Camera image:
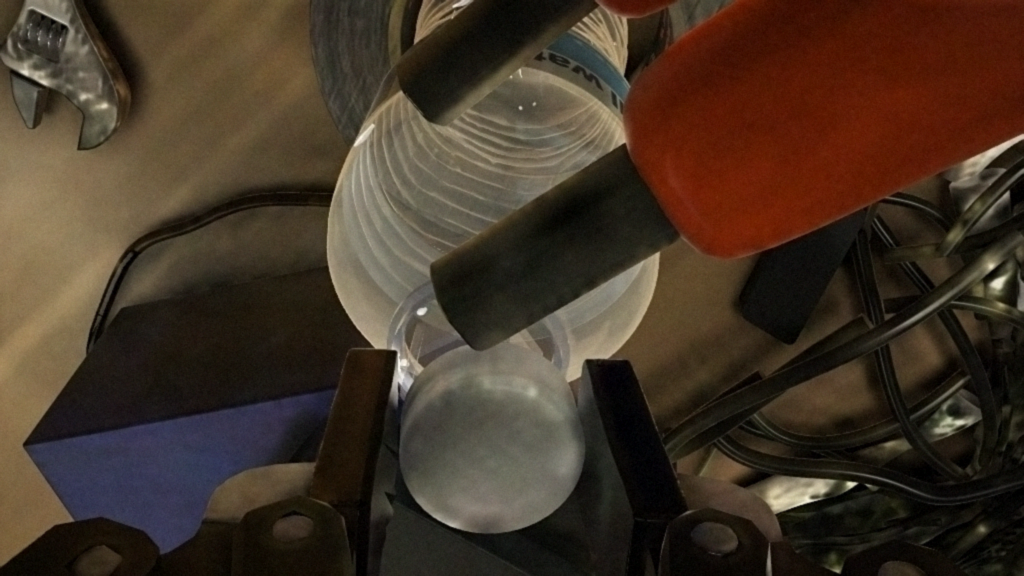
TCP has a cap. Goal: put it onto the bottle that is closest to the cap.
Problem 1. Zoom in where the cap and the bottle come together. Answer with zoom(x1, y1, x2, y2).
zoom(390, 256, 710, 576)
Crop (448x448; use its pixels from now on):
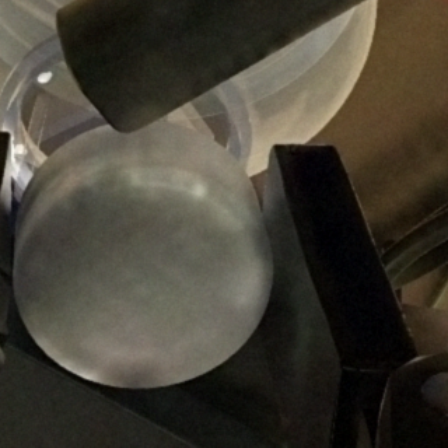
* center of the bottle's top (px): (110, 186)
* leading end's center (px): (138, 230)
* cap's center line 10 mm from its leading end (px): (142, 285)
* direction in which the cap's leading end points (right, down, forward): [-0.05, -0.44, 0.90]
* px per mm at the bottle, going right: 9.2
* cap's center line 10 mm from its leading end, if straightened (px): (129, 294)
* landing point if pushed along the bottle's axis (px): (142, 201)

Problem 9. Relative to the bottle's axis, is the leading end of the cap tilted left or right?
left

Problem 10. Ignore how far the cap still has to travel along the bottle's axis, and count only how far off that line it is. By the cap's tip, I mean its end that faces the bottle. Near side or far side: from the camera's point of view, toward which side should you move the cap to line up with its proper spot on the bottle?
Near side

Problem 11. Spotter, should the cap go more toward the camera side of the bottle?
Yes

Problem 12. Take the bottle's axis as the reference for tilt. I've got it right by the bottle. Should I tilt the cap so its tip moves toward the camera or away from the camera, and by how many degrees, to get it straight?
Tip toward the camera, 7°

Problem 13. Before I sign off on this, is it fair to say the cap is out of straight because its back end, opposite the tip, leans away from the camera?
No
